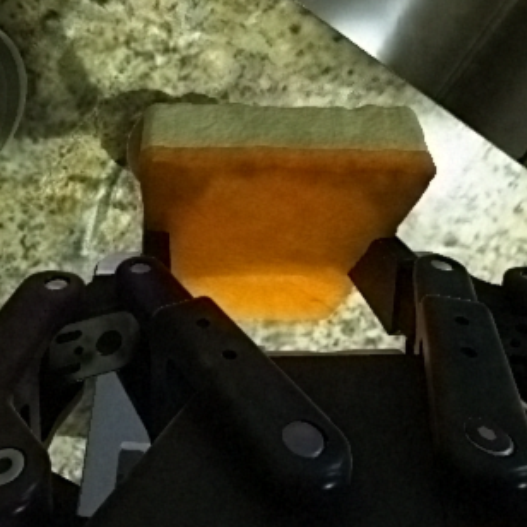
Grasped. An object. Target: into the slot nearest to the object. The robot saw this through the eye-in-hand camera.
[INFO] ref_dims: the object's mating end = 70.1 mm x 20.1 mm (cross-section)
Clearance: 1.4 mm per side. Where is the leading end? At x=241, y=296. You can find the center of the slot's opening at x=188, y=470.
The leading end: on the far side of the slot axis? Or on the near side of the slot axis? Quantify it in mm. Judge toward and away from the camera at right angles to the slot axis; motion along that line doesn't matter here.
far side, 18 mm
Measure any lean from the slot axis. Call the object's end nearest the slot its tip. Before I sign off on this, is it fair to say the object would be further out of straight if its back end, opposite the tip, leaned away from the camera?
No
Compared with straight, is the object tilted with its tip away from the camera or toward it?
It's tilted with its tip away from the camera.
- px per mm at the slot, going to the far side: 2.2
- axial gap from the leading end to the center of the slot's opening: 119 mm
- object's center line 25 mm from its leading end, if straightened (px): x=254, y=255
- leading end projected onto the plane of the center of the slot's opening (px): x=198, y=434
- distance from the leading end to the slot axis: 18 mm
